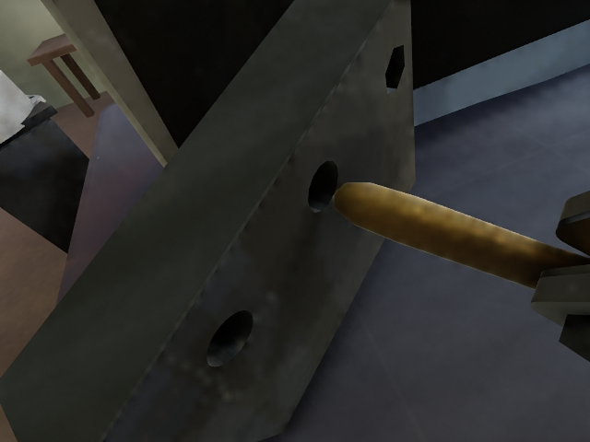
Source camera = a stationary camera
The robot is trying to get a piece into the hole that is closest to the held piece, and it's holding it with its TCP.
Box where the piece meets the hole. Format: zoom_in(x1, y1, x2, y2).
zoom_in(280, 60, 530, 310)
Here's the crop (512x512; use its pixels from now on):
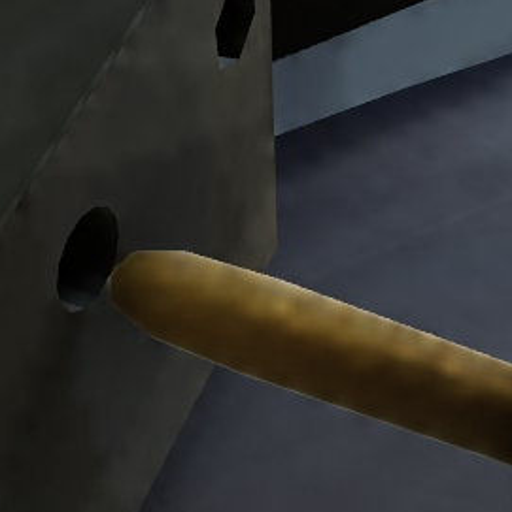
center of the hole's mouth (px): (89, 260)
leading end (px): (115, 276)
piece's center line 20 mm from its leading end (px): (243, 321)
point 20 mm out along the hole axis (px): (215, 303)
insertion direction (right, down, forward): [-0.79, -0.34, 0.51]
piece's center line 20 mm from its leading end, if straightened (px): (244, 321)
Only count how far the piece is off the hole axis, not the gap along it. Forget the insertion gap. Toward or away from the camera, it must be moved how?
Toward the camera
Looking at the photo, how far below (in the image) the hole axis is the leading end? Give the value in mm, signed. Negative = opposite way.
1
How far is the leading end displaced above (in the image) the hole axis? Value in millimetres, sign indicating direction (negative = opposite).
-1
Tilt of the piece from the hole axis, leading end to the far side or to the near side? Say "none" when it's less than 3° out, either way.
none
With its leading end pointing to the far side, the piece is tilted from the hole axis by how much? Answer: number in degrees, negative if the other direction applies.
1
